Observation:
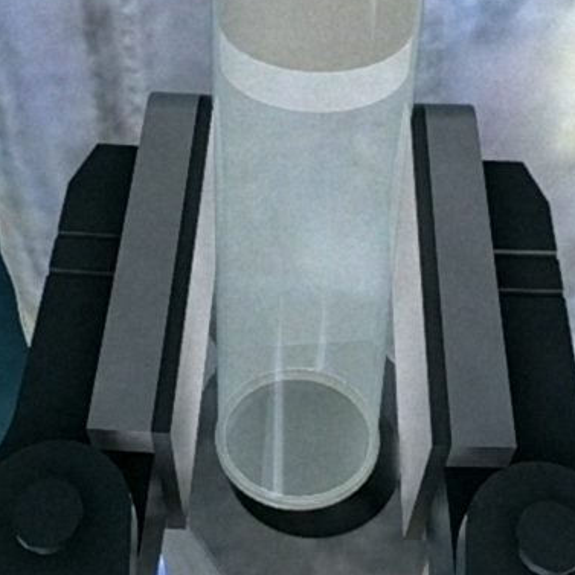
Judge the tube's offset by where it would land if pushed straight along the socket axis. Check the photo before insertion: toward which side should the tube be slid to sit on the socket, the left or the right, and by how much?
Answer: The right, 2 mm
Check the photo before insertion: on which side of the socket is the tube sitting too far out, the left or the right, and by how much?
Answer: The left, 2 mm
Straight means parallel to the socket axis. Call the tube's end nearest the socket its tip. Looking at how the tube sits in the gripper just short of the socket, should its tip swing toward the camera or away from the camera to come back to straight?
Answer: Its tip should swing 4° away from the camera.
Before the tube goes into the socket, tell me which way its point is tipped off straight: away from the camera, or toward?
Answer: Toward
